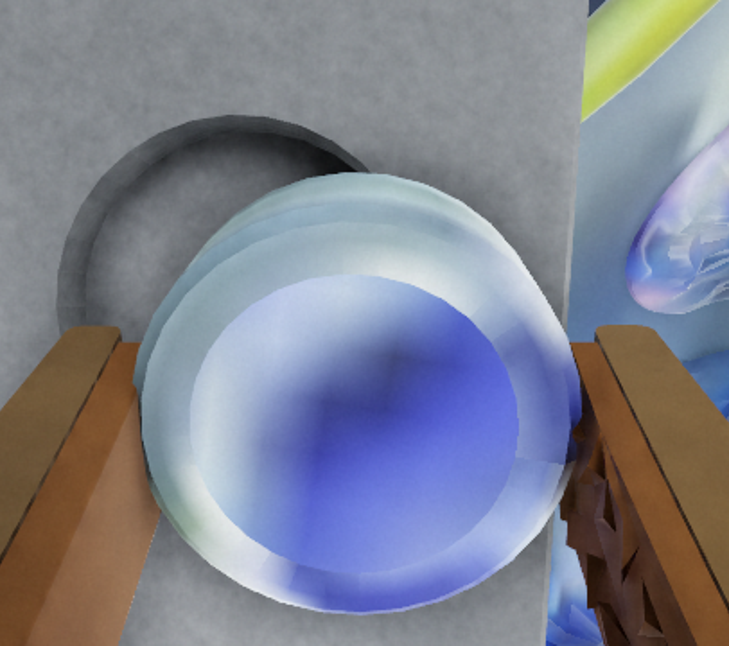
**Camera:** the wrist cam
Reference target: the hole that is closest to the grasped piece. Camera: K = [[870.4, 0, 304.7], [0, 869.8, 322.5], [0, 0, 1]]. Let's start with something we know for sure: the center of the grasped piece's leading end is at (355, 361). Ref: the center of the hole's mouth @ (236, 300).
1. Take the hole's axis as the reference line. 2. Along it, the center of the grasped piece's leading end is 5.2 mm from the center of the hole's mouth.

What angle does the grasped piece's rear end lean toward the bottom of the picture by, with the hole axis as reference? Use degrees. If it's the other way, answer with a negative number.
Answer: 17

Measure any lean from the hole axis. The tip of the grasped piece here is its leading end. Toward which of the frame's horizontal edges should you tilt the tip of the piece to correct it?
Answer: Toward the bottom edge

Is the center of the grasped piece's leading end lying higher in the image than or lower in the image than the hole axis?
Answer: lower
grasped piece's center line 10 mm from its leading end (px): (352, 411)
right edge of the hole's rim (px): (422, 300)
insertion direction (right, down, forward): [0.07, -0.03, 1.00]
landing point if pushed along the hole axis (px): (355, 356)
